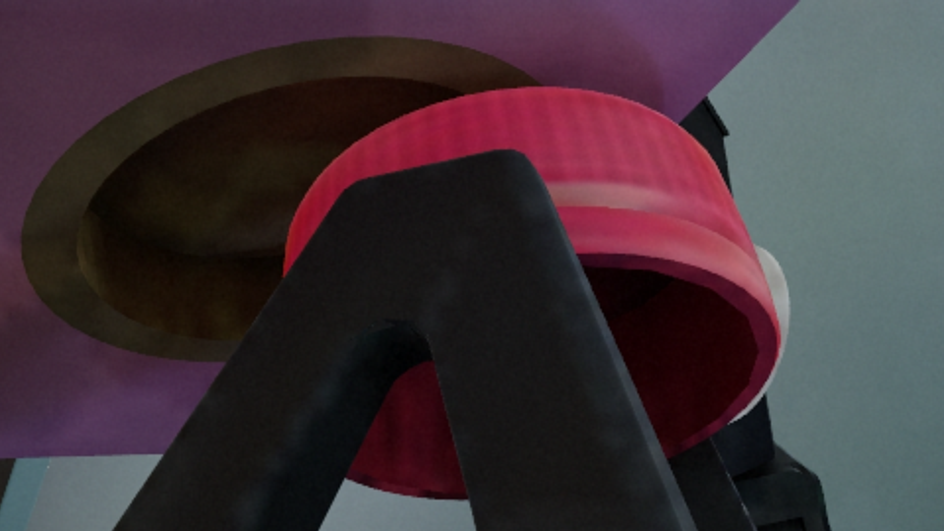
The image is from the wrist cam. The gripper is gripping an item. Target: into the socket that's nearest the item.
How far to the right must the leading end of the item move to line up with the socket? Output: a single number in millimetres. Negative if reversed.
-17
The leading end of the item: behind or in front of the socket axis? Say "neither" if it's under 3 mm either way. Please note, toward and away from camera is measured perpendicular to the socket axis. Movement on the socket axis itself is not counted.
neither
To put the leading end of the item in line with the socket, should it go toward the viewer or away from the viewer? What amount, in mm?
0 mm
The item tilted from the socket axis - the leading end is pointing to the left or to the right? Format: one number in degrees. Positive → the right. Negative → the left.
+8
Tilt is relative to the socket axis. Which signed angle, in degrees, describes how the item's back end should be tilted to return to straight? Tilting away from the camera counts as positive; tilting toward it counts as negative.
+6°
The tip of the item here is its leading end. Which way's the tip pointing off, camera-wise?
Away from the camera.
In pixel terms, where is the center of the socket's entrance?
[313, 227]
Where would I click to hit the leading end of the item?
[504, 228]
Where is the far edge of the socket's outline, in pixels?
[355, 324]
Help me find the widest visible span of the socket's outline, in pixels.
461
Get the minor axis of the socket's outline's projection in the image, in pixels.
248
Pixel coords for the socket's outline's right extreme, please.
[529, 164]
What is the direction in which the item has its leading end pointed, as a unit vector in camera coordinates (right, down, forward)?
[-0.12, -0.82, 0.55]
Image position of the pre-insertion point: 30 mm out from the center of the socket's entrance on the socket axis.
[388, 527]
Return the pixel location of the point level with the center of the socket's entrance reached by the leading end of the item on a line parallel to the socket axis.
[486, 174]
